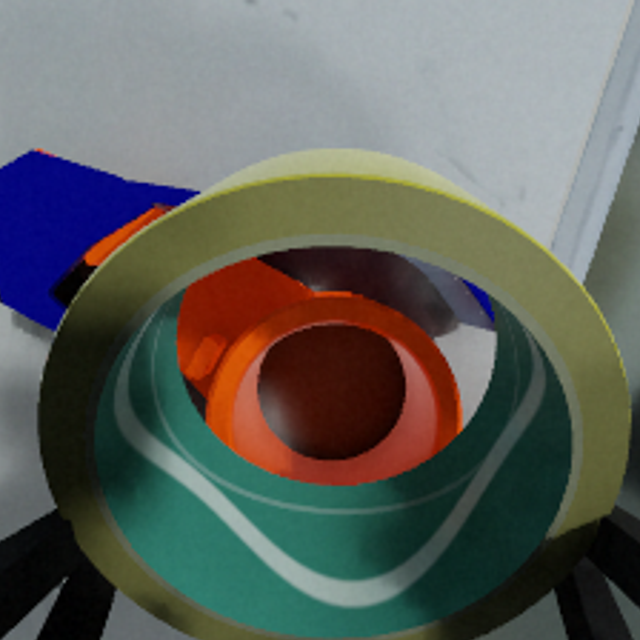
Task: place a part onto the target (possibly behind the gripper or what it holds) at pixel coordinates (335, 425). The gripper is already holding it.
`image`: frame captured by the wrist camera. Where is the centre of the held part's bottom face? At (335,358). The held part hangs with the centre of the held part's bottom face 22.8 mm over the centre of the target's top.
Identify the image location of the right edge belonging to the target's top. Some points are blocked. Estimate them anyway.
(462,425)
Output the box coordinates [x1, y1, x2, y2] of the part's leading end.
[138, 147, 534, 511]
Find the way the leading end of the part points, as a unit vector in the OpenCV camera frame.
[0.01, -0.42, 0.91]
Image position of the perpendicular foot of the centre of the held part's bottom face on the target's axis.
(337,450)
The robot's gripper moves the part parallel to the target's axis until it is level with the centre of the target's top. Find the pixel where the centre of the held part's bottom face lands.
(334,347)
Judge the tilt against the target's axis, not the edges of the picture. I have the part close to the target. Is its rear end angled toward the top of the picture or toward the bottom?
Bottom
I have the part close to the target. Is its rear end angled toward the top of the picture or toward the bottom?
Bottom
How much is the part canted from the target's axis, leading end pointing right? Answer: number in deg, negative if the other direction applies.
2
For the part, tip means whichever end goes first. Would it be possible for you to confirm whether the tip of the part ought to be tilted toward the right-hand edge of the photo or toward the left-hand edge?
It ought to be tilted toward the left-hand edge.
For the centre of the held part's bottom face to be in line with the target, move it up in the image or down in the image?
down
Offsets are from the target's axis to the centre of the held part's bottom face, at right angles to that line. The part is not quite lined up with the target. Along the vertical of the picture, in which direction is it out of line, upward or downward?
Upward
